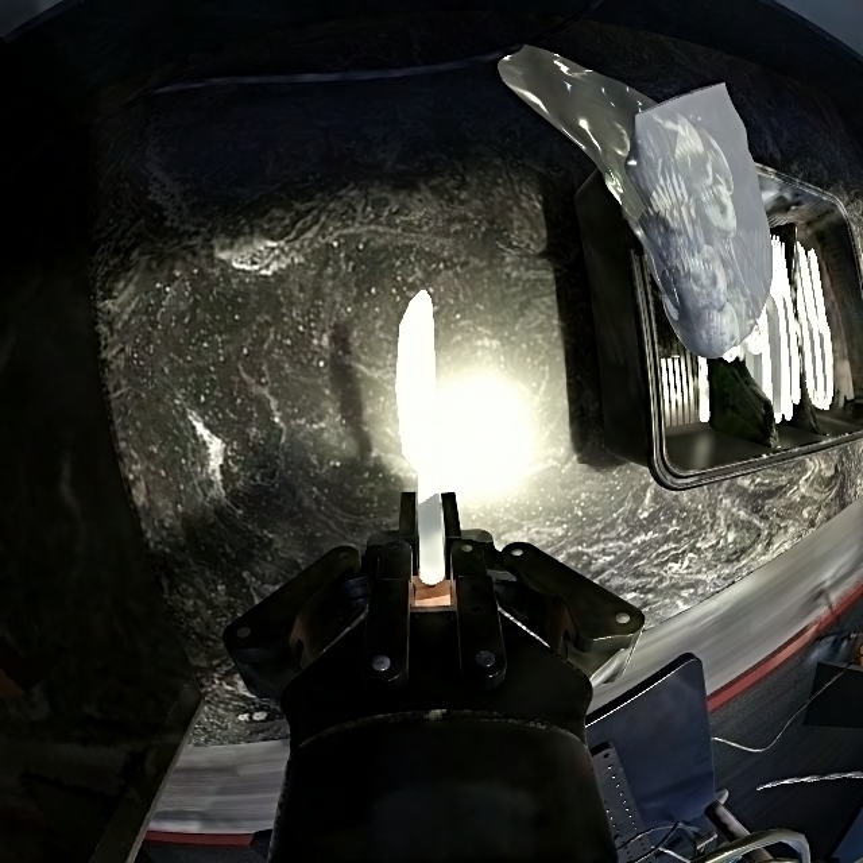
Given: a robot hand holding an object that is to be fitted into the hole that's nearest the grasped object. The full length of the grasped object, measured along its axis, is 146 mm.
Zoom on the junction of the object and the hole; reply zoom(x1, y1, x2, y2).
zoom(360, 490, 500, 630)
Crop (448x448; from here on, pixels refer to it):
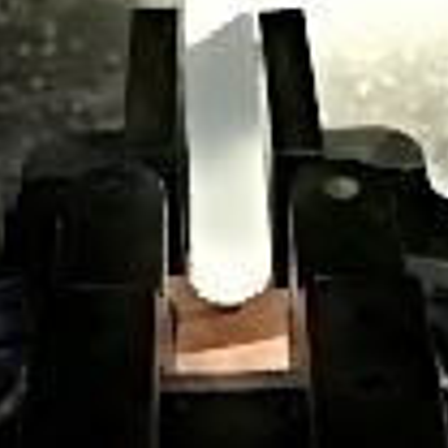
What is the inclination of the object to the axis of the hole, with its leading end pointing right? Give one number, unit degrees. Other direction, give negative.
0
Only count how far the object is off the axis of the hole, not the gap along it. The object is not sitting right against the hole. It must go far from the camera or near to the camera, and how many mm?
Far from the camera, by 3.5 mm.
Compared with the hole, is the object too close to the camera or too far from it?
Too close
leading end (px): (234, 299)
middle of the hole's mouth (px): (201, 314)
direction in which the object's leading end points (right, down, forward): [0.06, 0.90, 0.42]
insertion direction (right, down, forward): [0.06, 0.90, 0.43]
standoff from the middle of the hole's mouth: 6.4 mm
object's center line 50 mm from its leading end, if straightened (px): (213, 52)
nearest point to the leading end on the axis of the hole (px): (198, 287)
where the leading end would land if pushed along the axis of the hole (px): (236, 325)
